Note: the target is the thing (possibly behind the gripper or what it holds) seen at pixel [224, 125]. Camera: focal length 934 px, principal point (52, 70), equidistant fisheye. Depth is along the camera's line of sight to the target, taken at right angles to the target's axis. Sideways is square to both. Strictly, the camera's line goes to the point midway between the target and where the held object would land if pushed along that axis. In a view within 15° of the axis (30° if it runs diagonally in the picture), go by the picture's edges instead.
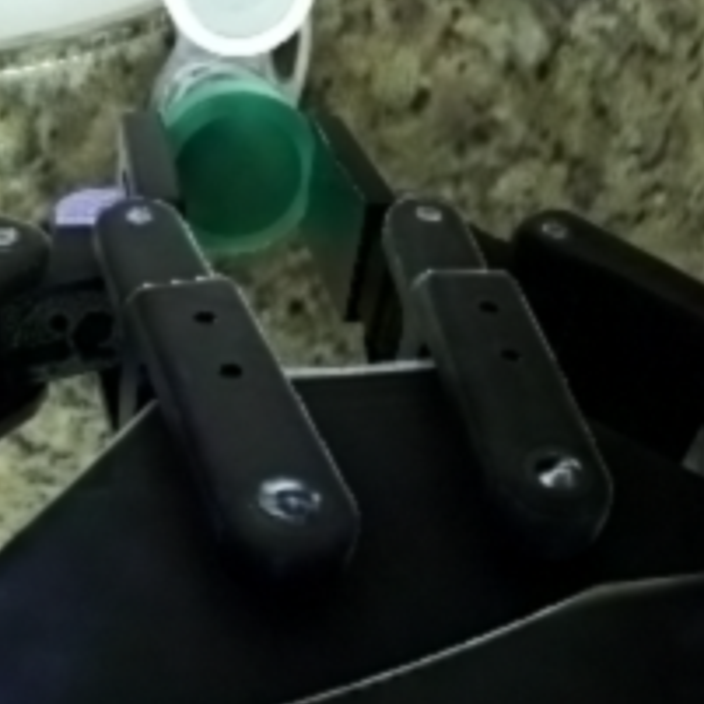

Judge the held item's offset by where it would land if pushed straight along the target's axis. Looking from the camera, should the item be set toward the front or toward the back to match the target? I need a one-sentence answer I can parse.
It should be set toward the back.
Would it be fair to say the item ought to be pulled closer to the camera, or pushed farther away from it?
pushed
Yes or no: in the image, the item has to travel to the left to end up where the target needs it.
No
